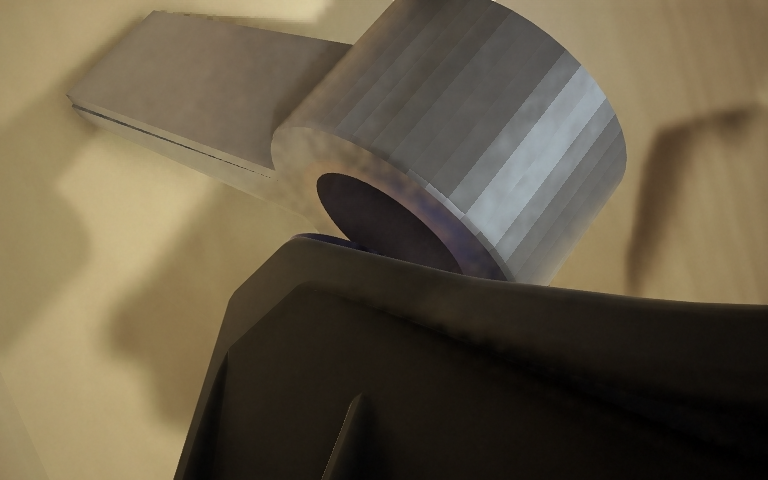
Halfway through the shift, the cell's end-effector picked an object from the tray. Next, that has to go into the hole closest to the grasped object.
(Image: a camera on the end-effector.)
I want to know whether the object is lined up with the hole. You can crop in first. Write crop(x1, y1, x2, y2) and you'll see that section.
crop(220, 120, 480, 380)
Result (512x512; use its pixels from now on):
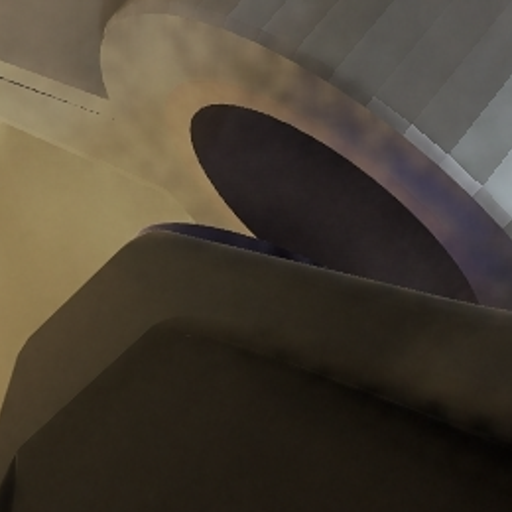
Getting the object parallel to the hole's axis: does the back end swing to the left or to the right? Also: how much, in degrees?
left, 15°
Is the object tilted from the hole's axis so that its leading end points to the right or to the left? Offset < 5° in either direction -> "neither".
left
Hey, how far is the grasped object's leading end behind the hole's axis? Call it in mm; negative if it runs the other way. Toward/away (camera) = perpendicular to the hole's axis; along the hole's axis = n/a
2.8
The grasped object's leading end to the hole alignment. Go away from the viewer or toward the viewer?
toward
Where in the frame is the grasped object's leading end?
(277, 301)
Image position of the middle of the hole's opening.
(332, 232)
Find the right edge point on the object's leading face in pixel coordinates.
(418, 366)
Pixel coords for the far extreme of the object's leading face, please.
(249, 337)
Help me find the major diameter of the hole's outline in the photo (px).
363 px
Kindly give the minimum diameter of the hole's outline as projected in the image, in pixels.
122 px
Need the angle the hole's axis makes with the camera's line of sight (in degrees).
70°
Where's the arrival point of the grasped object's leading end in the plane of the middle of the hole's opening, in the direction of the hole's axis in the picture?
(323, 245)
